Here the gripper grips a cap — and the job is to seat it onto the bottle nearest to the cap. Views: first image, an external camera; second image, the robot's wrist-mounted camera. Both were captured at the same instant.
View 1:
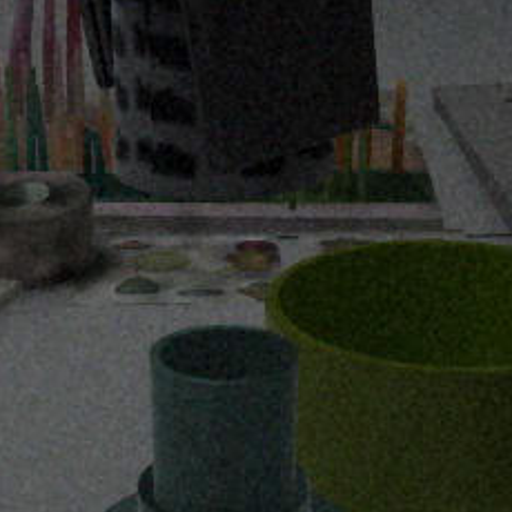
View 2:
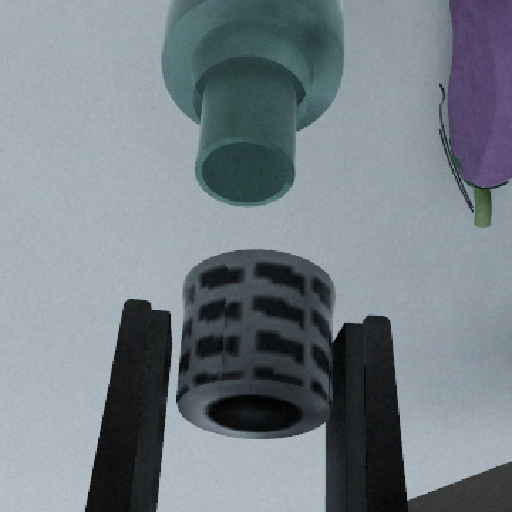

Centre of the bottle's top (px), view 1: [223, 353]
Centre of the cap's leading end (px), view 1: [224, 164]
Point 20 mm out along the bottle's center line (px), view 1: [222, 210]
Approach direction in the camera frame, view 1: [0.03, 0.89, 0.45]
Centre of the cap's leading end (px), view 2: [258, 293]
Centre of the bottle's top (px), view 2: [244, 174]
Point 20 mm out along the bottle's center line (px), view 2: [239, 254]
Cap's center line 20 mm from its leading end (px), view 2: [254, 396]
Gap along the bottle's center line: 27.2 mm
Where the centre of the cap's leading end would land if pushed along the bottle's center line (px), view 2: [264, 180]
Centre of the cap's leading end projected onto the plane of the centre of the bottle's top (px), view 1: [225, 366]
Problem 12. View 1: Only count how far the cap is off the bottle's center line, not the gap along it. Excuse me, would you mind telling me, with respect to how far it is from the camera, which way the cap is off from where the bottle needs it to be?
Too near the camera
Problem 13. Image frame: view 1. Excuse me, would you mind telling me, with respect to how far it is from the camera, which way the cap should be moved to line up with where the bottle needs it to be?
Farther from the camera
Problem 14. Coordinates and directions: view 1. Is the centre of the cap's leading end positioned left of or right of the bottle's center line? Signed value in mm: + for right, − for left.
0.3
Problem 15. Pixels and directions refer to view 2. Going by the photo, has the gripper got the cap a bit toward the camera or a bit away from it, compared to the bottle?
A bit away from the camera, 1.6 mm.
